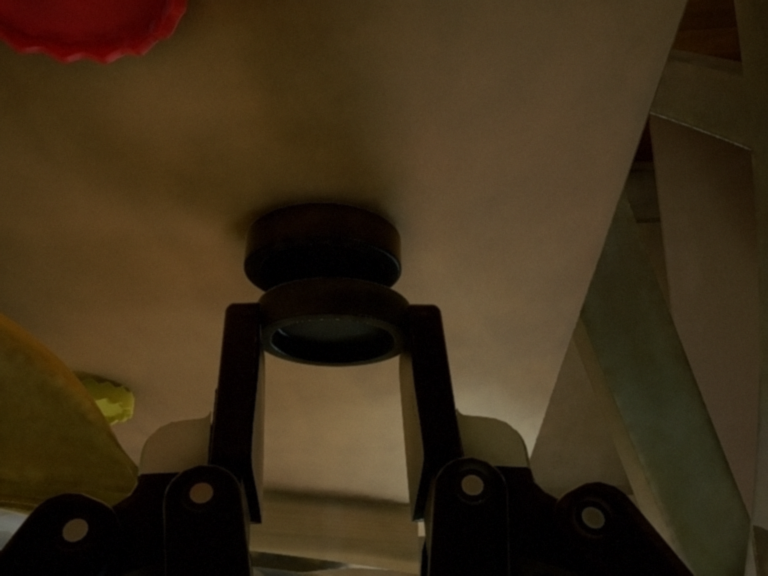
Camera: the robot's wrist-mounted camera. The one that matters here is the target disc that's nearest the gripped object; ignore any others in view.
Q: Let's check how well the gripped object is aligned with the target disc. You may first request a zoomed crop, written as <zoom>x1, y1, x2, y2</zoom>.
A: <zoom>170, 120, 450, 400</zoom>
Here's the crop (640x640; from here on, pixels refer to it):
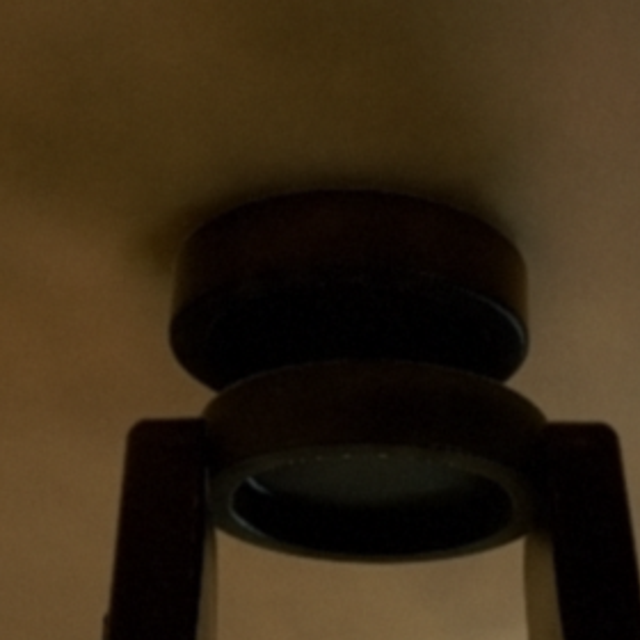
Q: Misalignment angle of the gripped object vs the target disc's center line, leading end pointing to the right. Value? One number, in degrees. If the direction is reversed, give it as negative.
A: 1
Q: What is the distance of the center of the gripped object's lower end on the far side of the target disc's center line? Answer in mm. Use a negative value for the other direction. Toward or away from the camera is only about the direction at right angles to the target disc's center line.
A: 6.3
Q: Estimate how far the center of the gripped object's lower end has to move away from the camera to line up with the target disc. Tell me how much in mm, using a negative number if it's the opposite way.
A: -6.3
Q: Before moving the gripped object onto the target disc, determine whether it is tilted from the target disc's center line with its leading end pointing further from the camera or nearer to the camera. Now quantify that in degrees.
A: 1° nearer
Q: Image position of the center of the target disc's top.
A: (349, 351)
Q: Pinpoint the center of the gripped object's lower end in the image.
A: (375, 430)
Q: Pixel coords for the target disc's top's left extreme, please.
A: (166, 348)
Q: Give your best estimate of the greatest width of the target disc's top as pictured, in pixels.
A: 361
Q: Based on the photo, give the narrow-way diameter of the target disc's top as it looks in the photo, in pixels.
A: 156
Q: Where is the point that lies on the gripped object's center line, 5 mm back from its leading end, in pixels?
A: (373, 482)
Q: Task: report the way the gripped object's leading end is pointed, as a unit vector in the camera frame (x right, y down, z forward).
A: [0.00, -0.91, 0.41]
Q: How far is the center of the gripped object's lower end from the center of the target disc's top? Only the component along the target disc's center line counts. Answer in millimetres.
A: 4.8 mm
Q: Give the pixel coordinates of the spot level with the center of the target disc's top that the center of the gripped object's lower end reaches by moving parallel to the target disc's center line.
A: (375, 381)
